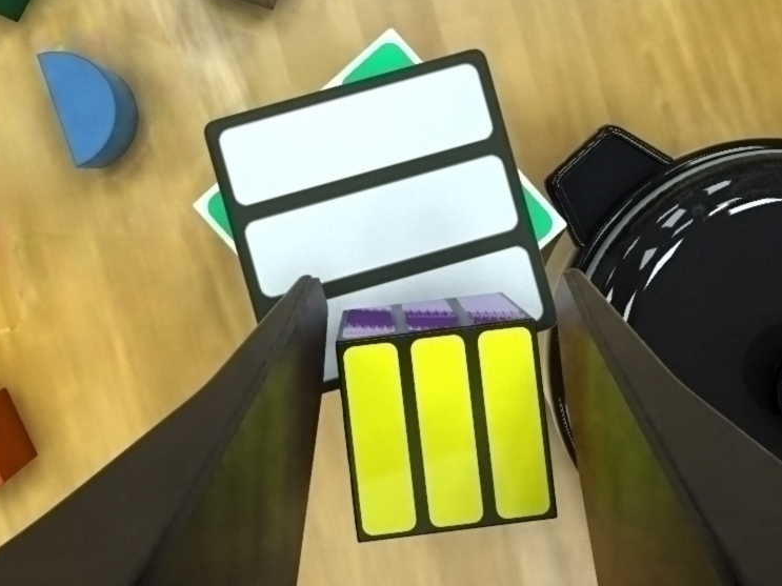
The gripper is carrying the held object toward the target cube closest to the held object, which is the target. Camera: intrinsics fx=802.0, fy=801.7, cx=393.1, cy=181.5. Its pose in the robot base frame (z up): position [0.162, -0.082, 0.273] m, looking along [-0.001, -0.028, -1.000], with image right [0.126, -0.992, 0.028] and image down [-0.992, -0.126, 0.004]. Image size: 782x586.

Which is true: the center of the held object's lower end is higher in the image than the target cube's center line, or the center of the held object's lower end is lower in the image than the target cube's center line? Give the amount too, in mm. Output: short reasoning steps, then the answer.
Leading end at (431, 381), target cube at (382, 225)
Gap along the axis ≈ 8.8 mm
Pushed straight on, it lands at (428, 369)
Its miss has a component of 143.4 px down in the image
Scale that way ≈ 5.34 px/mm
Offset = 143.4 / 5.34 = 26.9 mm
Answer: lower, 26.9 mm
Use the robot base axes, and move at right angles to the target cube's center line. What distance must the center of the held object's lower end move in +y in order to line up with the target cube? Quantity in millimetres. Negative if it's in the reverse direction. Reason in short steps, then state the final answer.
Move right ≈ -8.6 mm, along [0.13, -0.99, 0.00]
Move down in the image ≈ -26.9 mm, along [-0.99, -0.13, 0.00]
y: -8.6 × -0.99 + -26.9 × -0.13 = 12.0 mm
Answer: 12.0
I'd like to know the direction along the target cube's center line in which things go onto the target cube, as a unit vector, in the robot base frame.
[0.00, 0.00, -1.00]
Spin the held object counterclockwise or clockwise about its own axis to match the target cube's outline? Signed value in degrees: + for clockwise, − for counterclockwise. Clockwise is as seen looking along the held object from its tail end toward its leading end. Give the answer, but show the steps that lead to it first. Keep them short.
Across its leading end, its midline runs from (350, 390) to (512, 371)
Matched to the target cube, that would run from (353, 403) to (509, 358)
So it's rolled about 9° clockwise
Answer: -9
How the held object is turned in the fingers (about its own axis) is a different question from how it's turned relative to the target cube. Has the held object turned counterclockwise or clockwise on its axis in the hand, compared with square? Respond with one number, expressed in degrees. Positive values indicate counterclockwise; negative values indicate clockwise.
5
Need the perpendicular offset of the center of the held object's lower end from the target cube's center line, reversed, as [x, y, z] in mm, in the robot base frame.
[25.6, 11.9, 0.0]
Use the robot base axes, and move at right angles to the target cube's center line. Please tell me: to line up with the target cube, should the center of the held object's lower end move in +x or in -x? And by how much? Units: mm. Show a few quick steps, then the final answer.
Move right ≈ -8.6 mm, along [0.13, -0.99, 0.00]
Move down in the image ≈ -26.9 mm, along [-0.99, -0.13, 0.00]
x: -8.6 × 0.13 + -26.9 × -0.99 = 25.5 mm
Answer: +x, 25.5 mm
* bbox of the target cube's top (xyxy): [200, 45, 561, 406]
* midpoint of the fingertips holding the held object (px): (432, 286)
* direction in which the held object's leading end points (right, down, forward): [-0.03, 0.00, 1.00]
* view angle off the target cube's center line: 3°
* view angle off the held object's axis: 14°
